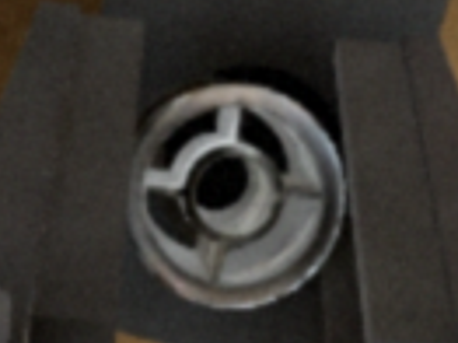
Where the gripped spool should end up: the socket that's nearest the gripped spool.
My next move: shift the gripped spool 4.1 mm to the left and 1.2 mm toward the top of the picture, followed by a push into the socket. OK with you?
Not yet. That move goes the wrong way. Tilt the gripped spool's back end 10 degrees to the left and 2 degrees toward the bottom of the picture, pivoting on its leading end. Shift the gripped spool 4.1 mm to the right and 1.2 mm toward the top of the picture. Then slide it straight in.
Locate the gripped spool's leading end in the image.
(214, 176)
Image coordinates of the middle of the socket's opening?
(249, 163)
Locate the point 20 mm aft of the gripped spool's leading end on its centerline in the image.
(225, 187)
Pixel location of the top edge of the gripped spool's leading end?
(214, 78)
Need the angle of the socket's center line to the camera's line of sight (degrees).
8
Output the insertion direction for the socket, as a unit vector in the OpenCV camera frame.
[0.06, 0.02, 1.00]
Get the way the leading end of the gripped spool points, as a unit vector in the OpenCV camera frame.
[-0.12, 0.06, 0.99]
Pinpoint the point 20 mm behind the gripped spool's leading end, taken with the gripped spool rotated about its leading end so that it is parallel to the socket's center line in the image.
(195, 194)
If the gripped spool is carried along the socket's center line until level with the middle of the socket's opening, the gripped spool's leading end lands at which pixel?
(218, 172)
